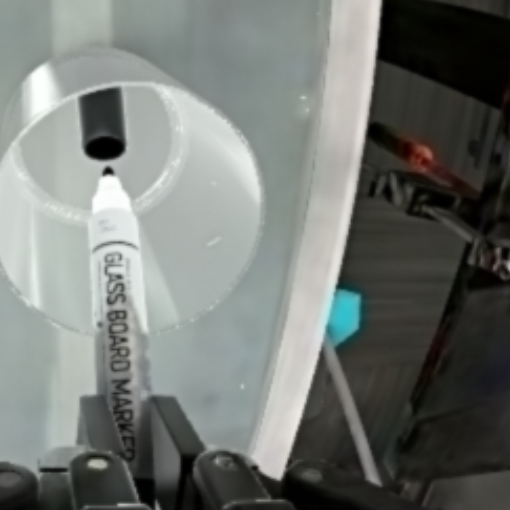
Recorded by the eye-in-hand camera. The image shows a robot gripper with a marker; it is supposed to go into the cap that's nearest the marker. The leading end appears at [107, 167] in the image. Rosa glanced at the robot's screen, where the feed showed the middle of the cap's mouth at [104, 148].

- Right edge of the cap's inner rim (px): [124, 146]
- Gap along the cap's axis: 7 mm
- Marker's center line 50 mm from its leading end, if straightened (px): [117, 298]
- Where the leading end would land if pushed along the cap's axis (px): [106, 150]
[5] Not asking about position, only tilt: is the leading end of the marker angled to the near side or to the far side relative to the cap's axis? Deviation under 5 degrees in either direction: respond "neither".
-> Far side
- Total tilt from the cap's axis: 6 degrees
